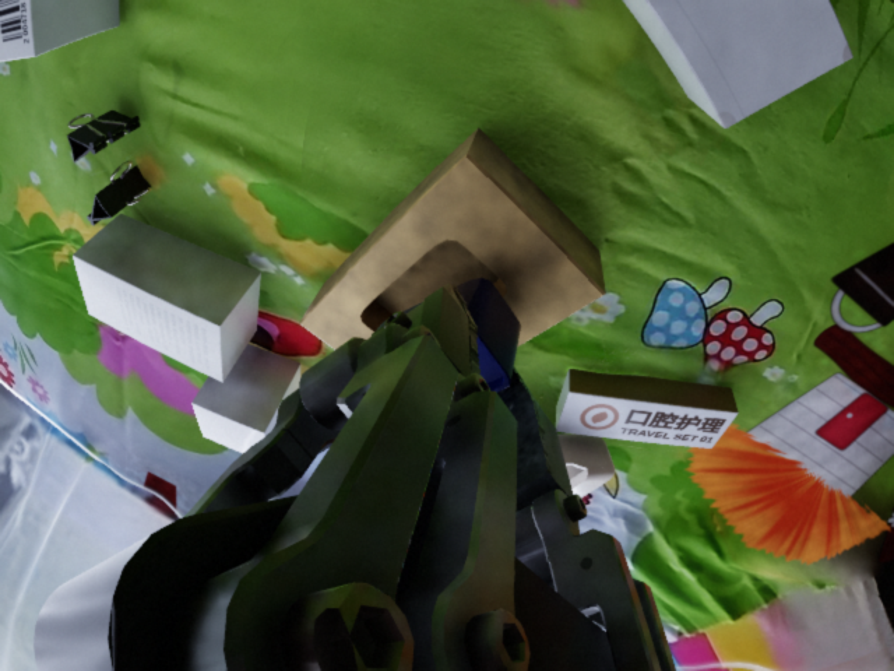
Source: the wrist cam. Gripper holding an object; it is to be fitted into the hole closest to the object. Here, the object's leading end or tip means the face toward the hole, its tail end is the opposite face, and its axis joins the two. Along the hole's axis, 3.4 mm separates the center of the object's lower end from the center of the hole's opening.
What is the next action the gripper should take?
Swing the object's tail end 7° right, pivoting on its leading end. Twist it 10° counterclockwise, as seen from its tail end. Shift the object 8 mm left and 3 mm to the near side. Then guide it straight in.

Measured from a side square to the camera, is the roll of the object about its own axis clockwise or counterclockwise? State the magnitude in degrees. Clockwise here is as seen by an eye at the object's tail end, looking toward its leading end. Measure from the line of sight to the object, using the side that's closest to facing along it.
33° clockwise
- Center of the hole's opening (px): (428, 305)
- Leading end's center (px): (447, 325)
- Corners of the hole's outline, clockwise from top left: (354, 317), (449, 233), (514, 291), (412, 360)
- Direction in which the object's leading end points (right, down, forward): [0.29, -0.62, 0.73]
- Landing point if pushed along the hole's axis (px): (449, 318)
